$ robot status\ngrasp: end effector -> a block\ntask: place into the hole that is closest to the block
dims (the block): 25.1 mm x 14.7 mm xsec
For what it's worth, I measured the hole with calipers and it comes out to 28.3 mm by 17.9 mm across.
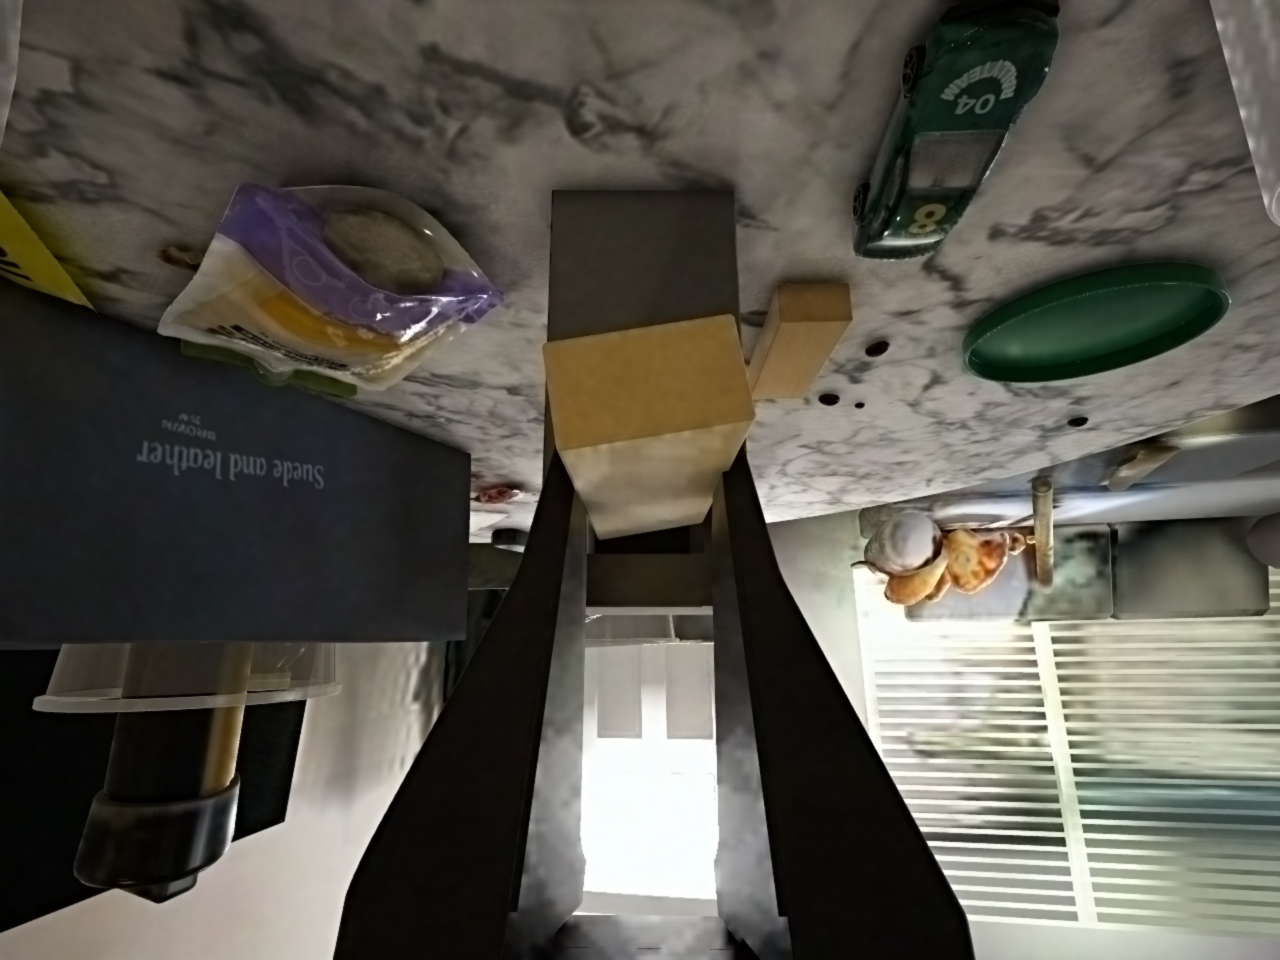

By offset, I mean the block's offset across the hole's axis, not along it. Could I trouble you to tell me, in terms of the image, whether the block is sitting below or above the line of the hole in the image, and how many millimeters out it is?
Above, 3 mm
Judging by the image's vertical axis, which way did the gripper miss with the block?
Up
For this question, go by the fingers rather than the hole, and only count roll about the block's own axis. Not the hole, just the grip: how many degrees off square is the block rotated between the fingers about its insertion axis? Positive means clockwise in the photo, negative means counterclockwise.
-10°
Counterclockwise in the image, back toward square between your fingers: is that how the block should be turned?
No
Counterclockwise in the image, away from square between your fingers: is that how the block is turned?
Yes
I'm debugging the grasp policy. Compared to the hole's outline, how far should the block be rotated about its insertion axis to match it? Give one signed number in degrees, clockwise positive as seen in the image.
9°
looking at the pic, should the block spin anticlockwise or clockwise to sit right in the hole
clockwise
